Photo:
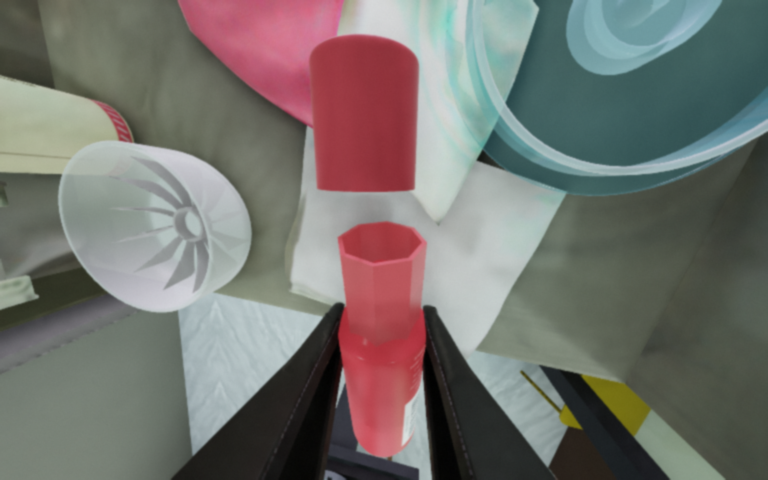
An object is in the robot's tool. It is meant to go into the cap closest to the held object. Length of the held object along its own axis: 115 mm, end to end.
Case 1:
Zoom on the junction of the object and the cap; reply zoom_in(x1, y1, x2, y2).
zoom_in(180, 30, 630, 480)
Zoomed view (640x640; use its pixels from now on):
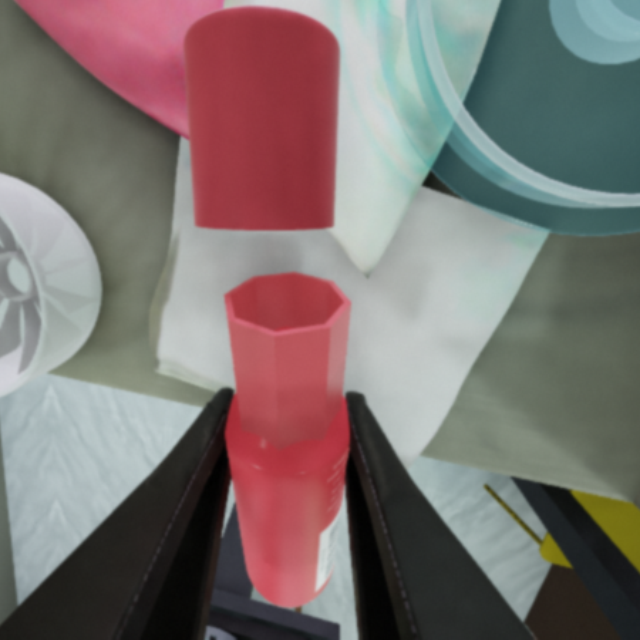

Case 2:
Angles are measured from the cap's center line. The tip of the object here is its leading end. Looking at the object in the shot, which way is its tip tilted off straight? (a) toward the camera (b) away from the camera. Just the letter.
a

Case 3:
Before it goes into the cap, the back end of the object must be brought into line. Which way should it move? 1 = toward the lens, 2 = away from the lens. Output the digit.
1

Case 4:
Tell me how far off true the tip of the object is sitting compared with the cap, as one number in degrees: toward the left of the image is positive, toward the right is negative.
2°

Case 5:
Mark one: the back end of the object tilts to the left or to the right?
right

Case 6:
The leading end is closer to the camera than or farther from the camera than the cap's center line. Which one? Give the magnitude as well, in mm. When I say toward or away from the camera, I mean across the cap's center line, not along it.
Hard to tell from this view: probably between 23.0 mm closer and 0.0 mm. A closer look or another angle would help.
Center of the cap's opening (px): (265, 225)
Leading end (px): (286, 298)
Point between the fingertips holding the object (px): (289, 402)
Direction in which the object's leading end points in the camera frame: [-0.01, -0.87, -0.49]
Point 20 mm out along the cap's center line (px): (266, 302)
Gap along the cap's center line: 15.0 mm
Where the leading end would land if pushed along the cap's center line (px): (286, 229)
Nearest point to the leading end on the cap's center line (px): (266, 283)
